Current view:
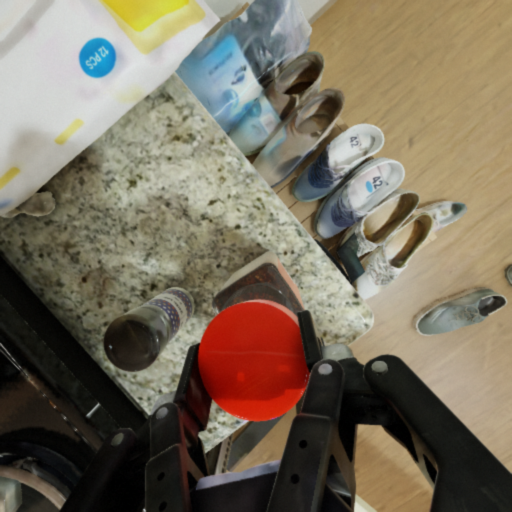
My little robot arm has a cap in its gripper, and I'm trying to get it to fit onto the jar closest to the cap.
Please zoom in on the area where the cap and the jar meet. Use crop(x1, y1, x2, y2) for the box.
crop(190, 270, 360, 440)
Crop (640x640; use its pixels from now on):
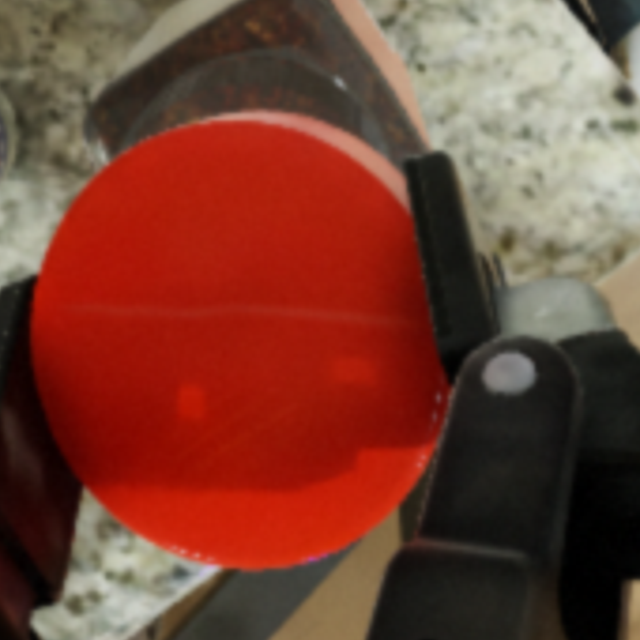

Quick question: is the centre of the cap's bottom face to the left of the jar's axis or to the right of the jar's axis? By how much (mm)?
3.7 mm right

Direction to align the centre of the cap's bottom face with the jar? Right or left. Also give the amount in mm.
3.7 mm left

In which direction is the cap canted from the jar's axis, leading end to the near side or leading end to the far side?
far side

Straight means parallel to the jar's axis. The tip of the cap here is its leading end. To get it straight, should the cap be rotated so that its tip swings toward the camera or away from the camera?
Toward the camera

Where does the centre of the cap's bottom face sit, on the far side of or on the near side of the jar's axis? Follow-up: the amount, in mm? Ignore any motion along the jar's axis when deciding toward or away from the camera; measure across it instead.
0.6 mm to the far side

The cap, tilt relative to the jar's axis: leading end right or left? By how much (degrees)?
10° right

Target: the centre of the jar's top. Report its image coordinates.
(250, 230)

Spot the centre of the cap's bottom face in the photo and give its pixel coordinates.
(263, 305)

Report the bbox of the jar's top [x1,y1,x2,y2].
[101, 84, 400, 373]

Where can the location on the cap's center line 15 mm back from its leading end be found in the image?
(241, 328)

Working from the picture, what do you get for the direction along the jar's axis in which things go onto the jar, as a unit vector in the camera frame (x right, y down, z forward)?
[0.06, -0.12, 0.99]

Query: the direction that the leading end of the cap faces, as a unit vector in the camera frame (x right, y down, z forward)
[0.21, 0.11, 0.97]

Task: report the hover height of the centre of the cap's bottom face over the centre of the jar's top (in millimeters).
26.7

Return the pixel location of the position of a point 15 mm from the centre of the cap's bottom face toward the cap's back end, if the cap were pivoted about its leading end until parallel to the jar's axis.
(257, 354)

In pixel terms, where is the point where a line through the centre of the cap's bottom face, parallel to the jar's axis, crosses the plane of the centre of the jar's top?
(271, 237)
